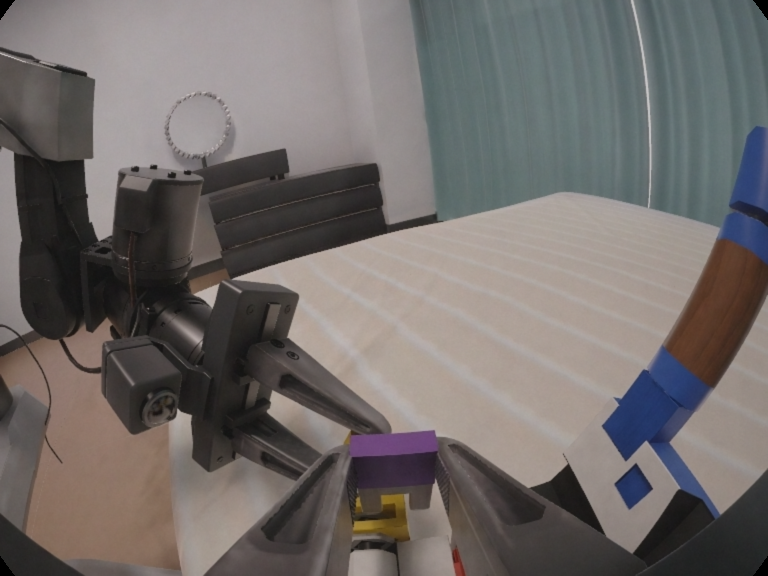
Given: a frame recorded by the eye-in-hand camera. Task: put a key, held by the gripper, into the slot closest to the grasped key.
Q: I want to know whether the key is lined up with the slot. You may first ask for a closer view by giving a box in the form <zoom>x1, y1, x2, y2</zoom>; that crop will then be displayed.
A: <zoom>290, 366, 500, 576</zoom>
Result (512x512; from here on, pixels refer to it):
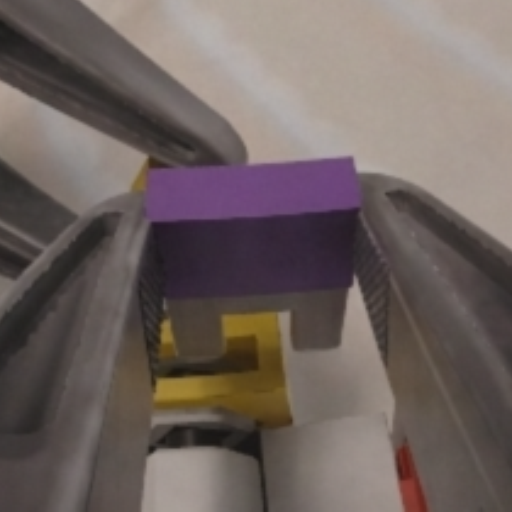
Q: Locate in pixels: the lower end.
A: (258, 351)
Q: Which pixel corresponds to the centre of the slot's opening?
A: (177, 359)
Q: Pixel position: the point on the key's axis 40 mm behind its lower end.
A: (253, 202)
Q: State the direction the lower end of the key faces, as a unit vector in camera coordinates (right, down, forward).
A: [0.04, 0.91, 0.41]
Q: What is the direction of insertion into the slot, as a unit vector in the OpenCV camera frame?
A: [0.12, 0.90, 0.42]
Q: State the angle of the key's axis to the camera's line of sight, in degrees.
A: 26°
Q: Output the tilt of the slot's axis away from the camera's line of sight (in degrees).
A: 27°
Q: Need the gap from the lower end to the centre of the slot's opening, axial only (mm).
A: 2.5 mm
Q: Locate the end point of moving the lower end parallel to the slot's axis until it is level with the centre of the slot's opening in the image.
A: (260, 358)
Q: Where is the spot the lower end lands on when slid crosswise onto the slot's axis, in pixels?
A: (175, 353)
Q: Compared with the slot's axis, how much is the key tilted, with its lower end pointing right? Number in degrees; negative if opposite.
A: -5
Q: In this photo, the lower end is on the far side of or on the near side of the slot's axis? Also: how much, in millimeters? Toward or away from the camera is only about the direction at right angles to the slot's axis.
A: near side, 3.8 mm
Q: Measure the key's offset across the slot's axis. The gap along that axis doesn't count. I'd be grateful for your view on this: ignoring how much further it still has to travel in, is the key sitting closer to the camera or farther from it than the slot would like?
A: closer
